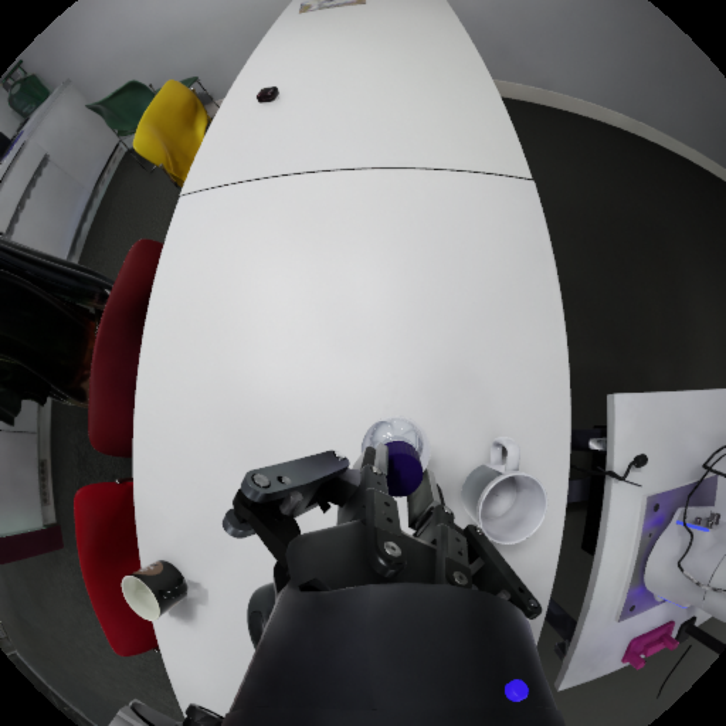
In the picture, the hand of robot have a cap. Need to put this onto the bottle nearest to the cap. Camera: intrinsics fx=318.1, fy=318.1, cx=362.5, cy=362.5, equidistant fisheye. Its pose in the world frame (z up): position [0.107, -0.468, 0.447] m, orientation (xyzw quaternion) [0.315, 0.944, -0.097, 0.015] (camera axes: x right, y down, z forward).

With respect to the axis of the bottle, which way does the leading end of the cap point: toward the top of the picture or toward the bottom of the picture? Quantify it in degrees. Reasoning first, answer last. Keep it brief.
Leading end at (396, 461)
20 mm back along its center line: (398, 473)
If it were straight, that would be at (397, 465)
The difference has a component of 7.8 px toward the bottom of the picture
At about 1.62 px/mm, that's 7.8 / 1.62 = 4.8 mm
Its rear end leans asin(4.8 / 20) = 14° that way, so its leading end points toward the top of the picture
Answer: Up, 14°
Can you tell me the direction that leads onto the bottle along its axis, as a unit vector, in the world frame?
[0.00, 0.00, -1.00]
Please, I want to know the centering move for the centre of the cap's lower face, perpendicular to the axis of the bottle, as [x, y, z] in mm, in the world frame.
[0.0, 0.5, 0.0]
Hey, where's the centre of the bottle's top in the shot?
(396, 455)
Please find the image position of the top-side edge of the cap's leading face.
(397, 439)
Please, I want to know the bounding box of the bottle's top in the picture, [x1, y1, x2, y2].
[376, 435, 416, 475]
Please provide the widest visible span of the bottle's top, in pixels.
41 px
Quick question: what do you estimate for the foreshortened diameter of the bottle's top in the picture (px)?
39 px
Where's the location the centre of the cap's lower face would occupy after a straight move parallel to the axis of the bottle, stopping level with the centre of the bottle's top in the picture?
(396, 455)
